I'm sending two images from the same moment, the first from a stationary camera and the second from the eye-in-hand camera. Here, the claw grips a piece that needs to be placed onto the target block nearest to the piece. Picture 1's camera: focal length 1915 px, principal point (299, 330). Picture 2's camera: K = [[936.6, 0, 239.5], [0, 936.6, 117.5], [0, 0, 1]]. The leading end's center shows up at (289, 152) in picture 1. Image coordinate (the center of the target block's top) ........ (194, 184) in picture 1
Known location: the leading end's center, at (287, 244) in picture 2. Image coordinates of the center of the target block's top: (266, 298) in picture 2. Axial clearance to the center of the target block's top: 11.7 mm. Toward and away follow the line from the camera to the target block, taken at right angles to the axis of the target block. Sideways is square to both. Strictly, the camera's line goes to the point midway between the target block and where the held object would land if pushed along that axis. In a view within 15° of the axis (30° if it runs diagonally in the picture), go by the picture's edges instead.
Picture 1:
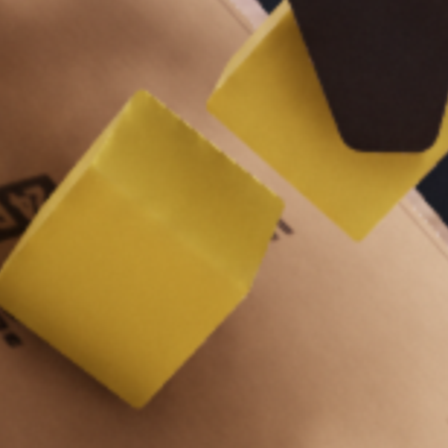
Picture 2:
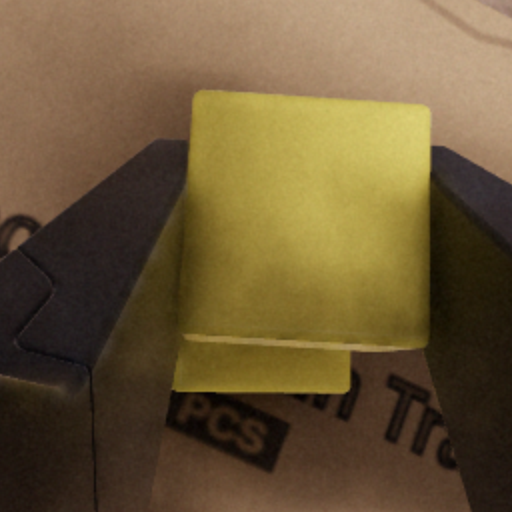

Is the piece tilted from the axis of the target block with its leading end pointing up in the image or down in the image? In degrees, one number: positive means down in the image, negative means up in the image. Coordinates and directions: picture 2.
+5
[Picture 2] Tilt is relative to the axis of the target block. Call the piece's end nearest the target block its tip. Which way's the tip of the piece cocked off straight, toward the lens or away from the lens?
Away
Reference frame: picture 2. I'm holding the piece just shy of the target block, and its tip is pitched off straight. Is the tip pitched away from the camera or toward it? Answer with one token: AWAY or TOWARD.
AWAY
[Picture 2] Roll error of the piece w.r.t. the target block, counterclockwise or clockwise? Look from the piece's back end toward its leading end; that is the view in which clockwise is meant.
clockwise
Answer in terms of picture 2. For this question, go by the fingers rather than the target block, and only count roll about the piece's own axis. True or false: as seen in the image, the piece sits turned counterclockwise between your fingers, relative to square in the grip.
False
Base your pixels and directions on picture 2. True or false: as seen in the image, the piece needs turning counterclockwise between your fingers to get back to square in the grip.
True
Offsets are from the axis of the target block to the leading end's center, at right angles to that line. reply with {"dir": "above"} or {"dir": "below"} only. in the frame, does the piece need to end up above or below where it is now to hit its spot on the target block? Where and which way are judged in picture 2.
{"dir": "below"}
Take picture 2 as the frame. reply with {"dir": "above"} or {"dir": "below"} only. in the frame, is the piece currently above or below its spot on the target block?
{"dir": "above"}
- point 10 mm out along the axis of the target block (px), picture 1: (240, 131)
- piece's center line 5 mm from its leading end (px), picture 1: (315, 123)
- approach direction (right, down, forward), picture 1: [-0.60, 0.62, 0.50]
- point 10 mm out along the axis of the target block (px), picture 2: (287, 296)
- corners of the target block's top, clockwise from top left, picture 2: (179, 200), (353, 210), (353, 394), (171, 393)
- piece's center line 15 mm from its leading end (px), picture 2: (299, 227)
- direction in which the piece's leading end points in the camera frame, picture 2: [-0.04, 0.26, 0.97]
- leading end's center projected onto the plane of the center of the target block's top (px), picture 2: (262, 250)
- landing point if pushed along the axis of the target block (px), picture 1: (234, 212)
